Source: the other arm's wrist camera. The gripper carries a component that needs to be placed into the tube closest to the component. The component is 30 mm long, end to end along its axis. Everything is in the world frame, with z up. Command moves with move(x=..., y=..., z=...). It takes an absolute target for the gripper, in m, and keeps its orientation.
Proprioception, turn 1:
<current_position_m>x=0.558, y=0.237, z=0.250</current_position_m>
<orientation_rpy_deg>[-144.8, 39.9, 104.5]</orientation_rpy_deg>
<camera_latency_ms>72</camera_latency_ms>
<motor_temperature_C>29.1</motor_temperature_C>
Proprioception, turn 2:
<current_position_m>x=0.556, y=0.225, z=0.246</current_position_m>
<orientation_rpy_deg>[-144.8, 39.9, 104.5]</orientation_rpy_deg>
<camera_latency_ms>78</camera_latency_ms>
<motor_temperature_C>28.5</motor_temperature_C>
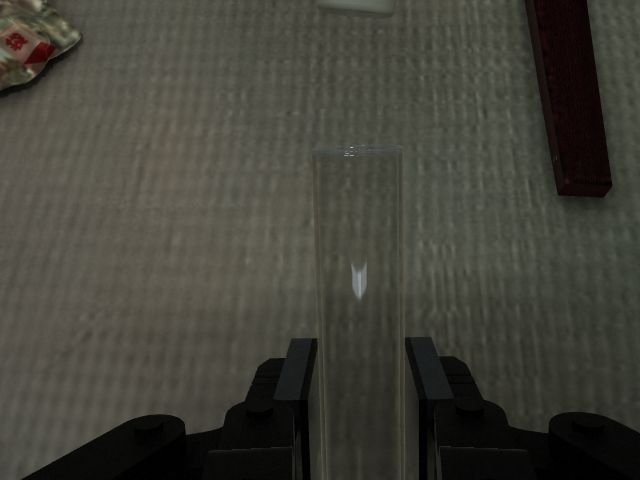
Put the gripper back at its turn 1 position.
move(x=0.558, y=0.237, z=0.250)
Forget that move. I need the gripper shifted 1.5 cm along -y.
move(x=0.556, y=0.210, z=0.246)
